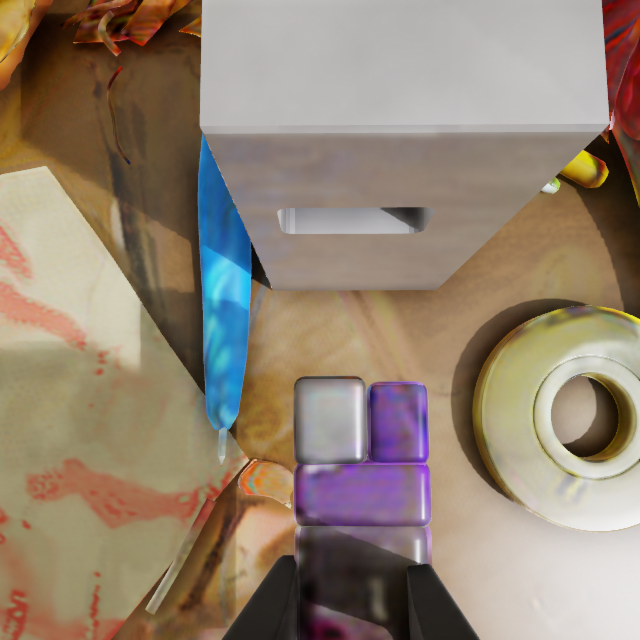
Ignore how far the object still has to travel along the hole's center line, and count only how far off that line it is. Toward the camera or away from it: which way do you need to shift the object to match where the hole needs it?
Toward
